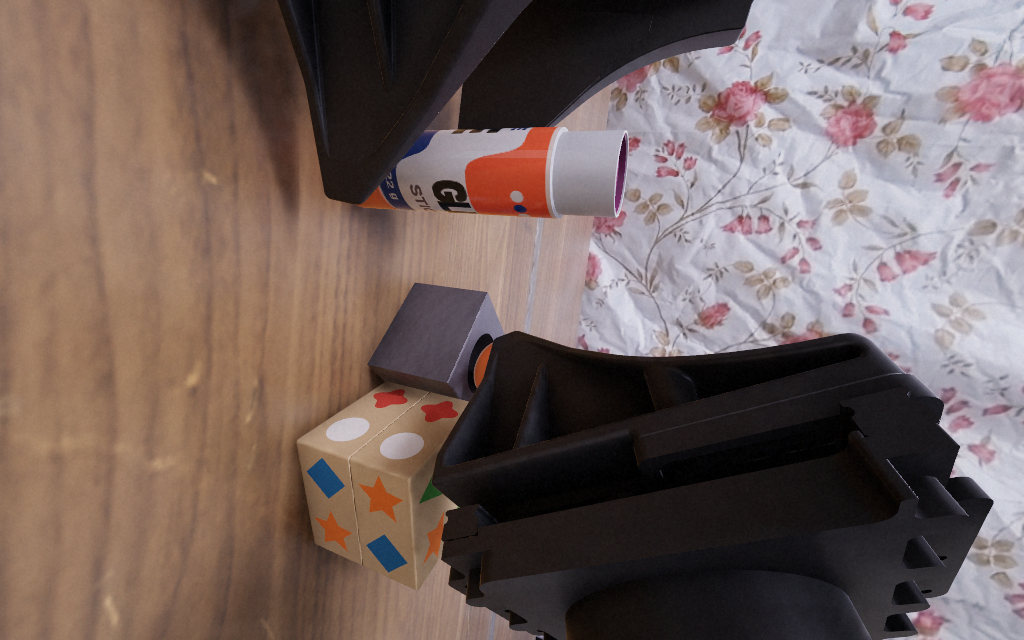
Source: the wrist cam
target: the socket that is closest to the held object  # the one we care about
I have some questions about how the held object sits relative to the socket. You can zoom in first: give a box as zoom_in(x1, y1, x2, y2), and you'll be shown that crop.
zoom_in(430, 310, 540, 420)
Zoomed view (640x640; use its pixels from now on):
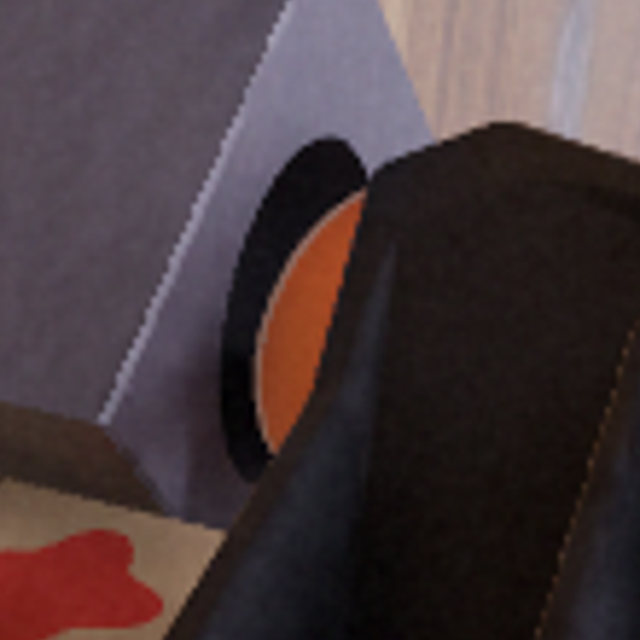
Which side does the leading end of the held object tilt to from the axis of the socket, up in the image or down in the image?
up
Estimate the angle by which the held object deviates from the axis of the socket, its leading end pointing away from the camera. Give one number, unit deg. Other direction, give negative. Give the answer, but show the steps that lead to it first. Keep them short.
If it were straight, the held object would be seen about 69° from end-on
It's seen about 42° from end-on
Its rear end leans 69 - 42 = 27° toward the camera, so its leading end points away from the camera
Final answer: 27
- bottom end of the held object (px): [395, 342]
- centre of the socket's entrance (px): [303, 312]
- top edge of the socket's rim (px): [340, 138]
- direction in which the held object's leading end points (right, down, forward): [-0.64, -0.17, 0.75]
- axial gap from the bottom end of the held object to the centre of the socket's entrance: 8.3 mm
